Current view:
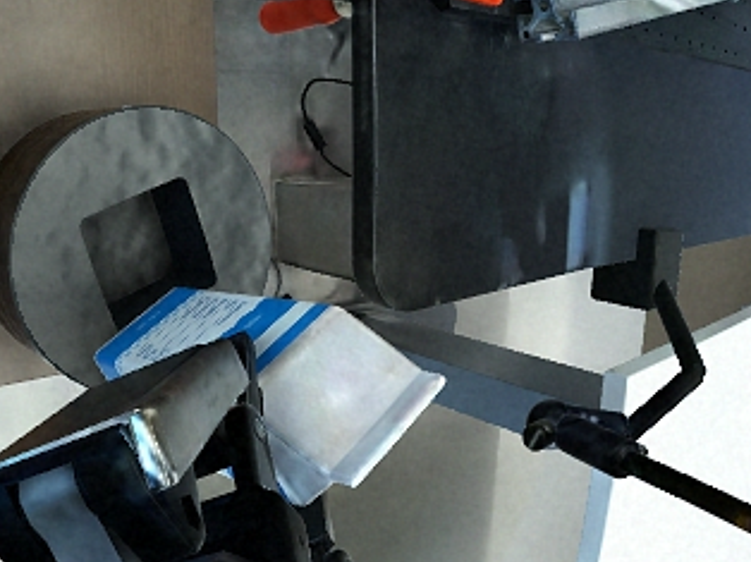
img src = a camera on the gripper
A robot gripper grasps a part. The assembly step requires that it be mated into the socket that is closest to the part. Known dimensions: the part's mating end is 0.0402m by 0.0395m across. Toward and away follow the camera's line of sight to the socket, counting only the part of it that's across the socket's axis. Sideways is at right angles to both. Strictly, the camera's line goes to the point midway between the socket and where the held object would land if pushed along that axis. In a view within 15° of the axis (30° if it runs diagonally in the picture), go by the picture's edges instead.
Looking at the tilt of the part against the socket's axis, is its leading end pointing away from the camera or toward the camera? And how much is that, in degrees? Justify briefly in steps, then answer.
If it were straight, the part would be seen about 32° from end-on
It's seen about 32° from end-on
Its rear end leans 32 - 32 = 0°
=> 0°

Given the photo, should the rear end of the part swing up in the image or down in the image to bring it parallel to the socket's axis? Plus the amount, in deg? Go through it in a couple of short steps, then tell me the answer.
Leading end at (162, 364)
50 mm back along its center line: (253, 389)
If it were straight, that would be at (245, 406)
The difference has a component of 19.5 px up in the image
At about 3.52 px/mm, that's 19.5 / 3.52 = 5.5 mm
Its rear end leans asin(5.5 / 50) = 6° that way, so its leading end points down in the image
=> 6° down

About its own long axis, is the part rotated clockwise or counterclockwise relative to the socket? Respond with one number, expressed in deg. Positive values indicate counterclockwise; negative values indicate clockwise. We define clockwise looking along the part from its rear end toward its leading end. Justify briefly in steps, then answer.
Across its leading end, its midline runs from (119, 400) to (202, 328)
Matched to the socket, that would run from (114, 392) to (206, 337)
So it's rolled about 10° counterclockwise
=> 10

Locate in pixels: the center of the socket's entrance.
(151, 254)

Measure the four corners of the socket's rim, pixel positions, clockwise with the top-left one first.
(76, 221), (185, 173), (219, 283), (117, 336)

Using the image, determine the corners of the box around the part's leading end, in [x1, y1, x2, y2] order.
[89, 283, 227, 443]

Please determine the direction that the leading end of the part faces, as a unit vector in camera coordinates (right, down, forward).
[-0.60, -0.05, 0.80]

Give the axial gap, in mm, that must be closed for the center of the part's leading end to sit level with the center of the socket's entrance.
15.4 mm

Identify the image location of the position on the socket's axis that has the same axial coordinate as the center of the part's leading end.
(173, 260)

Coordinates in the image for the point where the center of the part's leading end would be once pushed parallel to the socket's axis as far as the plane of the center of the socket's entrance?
(141, 353)

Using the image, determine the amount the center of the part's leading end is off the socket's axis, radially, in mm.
35.0
